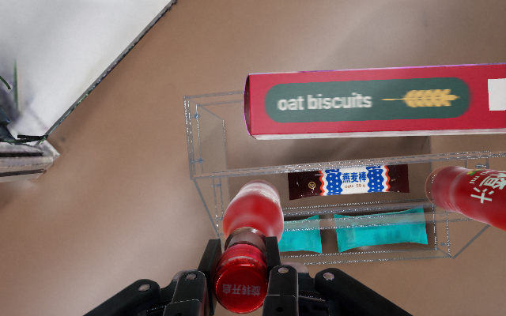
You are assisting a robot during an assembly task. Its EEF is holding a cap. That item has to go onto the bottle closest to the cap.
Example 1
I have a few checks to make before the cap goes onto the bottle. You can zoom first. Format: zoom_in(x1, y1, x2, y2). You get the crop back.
zoom_in(200, 210, 300, 310)
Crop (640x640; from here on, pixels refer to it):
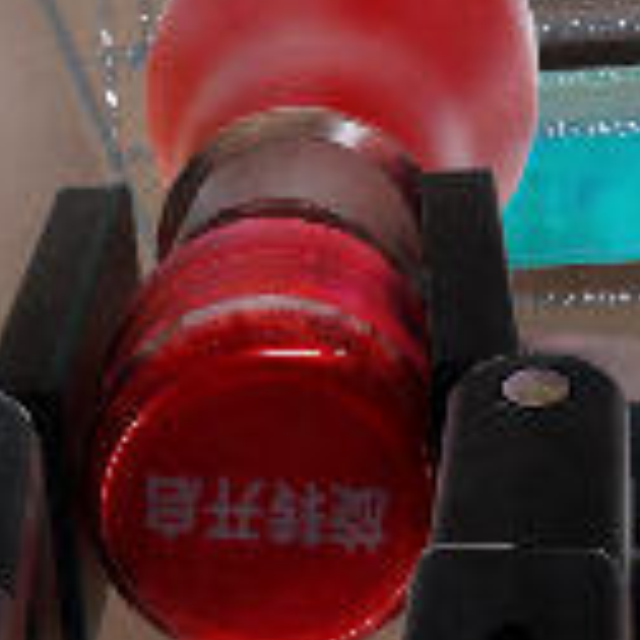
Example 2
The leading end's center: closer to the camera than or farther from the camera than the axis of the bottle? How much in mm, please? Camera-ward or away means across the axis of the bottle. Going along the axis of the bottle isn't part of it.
1.7 mm farther
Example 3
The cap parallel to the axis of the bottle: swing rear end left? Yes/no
Yes
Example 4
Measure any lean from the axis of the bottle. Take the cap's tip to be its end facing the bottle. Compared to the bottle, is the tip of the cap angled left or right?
Left.
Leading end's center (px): (276, 373)
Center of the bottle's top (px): (283, 331)
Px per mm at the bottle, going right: 11.5
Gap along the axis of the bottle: 4.4 mm
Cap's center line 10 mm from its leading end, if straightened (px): (262, 430)
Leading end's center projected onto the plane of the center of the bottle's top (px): (281, 350)
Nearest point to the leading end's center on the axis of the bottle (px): (277, 353)
